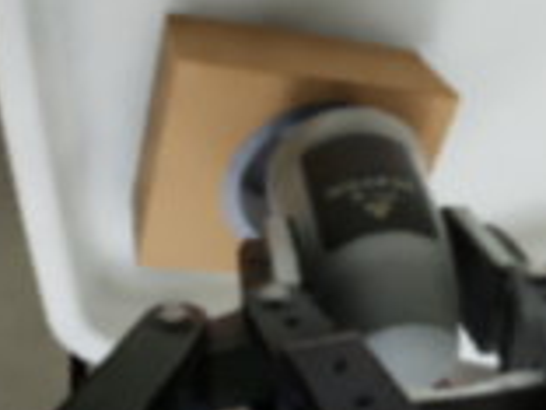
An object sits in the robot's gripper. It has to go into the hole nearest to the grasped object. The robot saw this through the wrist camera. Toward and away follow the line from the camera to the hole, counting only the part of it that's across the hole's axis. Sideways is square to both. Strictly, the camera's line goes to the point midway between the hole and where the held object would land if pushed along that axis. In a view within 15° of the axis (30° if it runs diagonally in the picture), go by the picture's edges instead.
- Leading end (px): x=344, y=176
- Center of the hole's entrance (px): x=314, y=186
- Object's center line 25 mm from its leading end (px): x=360, y=231
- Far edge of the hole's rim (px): x=340, y=236
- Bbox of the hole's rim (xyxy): [238, 118, 387, 247]
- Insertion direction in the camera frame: [-0.14, -0.46, 0.88]
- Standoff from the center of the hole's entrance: 8.1 mm
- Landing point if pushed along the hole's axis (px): x=336, y=161
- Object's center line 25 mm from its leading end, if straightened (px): x=373, y=229
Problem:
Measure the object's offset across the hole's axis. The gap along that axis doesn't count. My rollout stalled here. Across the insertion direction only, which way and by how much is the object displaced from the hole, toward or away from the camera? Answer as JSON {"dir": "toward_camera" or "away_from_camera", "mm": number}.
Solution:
{"dir": "toward_camera", "mm": 4.7}
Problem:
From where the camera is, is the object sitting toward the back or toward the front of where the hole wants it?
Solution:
front
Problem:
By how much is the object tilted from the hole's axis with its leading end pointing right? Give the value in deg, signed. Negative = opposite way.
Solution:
+7
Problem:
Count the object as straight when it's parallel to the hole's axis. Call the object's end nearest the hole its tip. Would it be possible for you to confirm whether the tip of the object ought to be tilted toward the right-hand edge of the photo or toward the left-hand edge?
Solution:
It ought to be tilted toward the left-hand edge.
